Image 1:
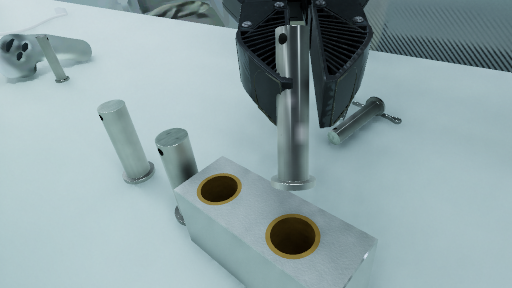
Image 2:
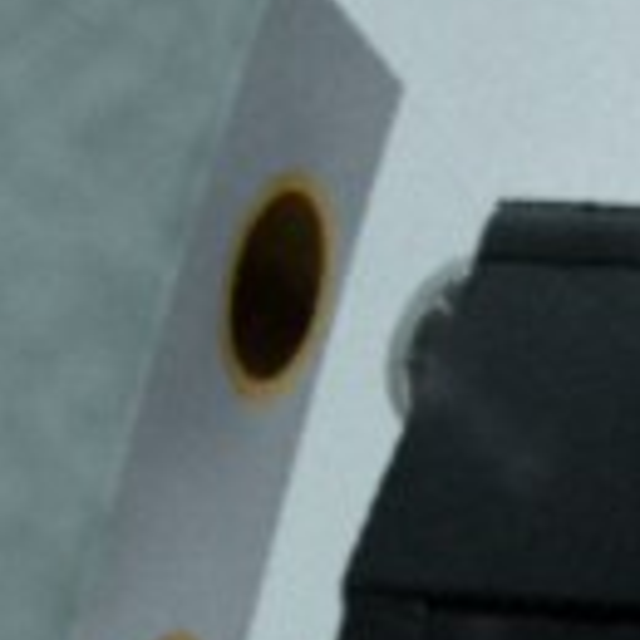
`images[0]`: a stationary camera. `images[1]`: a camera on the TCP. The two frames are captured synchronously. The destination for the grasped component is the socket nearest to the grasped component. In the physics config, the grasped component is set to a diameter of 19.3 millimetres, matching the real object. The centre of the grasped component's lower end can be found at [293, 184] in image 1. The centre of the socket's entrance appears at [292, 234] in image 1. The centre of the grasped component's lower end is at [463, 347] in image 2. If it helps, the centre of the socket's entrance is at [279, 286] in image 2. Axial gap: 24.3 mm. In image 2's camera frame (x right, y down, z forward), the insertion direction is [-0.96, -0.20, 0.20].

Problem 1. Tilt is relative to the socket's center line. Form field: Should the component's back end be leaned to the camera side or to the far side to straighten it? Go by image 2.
The back end should be leaned 26° to the far side.

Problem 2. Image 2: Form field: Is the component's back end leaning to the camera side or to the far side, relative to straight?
The back end leans 26° to the camera side.

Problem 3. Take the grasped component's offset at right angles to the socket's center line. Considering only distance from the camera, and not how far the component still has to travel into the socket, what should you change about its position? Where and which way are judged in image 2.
Move it farther from the camera

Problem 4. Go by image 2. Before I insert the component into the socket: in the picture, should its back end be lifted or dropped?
Lifted
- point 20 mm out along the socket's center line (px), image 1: [291, 204]
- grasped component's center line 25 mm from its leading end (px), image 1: [292, 125]
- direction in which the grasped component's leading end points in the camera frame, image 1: [0.02, 0.99, 0.15]
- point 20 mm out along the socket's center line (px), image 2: [452, 320]
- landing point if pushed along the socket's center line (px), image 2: [244, 301]
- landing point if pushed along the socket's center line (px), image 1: [294, 221]
